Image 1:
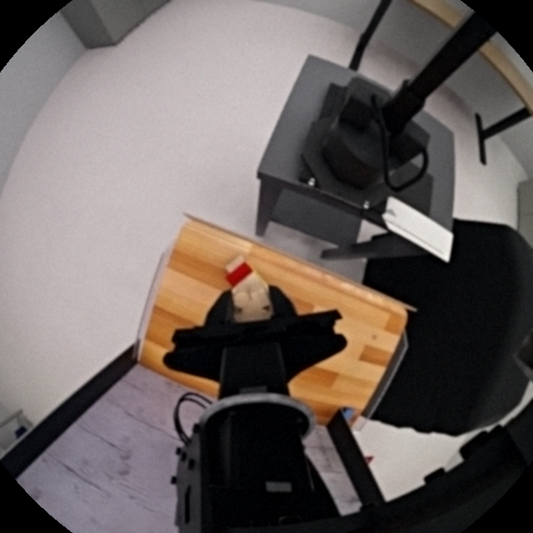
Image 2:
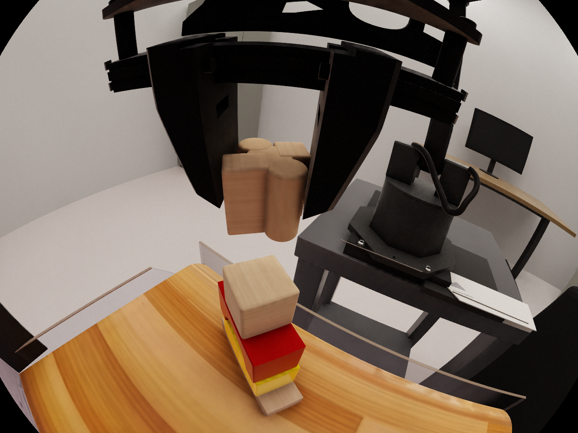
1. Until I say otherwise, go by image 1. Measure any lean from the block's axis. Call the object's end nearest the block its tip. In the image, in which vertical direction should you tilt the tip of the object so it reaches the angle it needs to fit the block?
Down
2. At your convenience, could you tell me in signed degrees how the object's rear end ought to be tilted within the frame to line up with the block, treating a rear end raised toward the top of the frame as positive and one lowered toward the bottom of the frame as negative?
+10°
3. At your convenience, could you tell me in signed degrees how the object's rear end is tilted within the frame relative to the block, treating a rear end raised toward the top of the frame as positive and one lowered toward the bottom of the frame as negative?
-10°
